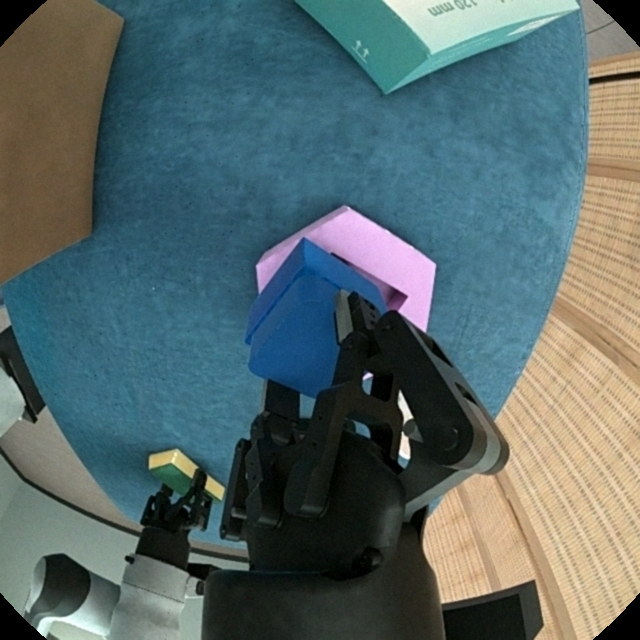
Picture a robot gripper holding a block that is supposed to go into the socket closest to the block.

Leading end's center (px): (314, 296)
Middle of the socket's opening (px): (347, 312)
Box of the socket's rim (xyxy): [287, 251, 408, 361]
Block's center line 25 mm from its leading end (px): (316, 318)
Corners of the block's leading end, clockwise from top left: (303, 236), (378, 287), (322, 343), (250, 306)
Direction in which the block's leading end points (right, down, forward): [-0.07, -0.63, 0.77]
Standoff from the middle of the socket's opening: 15.8 mm
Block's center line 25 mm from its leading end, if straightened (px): (313, 312)
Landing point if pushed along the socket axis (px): (314, 288)
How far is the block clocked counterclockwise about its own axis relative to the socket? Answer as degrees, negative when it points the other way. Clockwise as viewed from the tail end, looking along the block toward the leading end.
-7.8
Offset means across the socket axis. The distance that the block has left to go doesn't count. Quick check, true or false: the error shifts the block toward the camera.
True
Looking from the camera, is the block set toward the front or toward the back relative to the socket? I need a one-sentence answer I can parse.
It is set toward the front.
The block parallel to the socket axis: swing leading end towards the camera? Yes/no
No
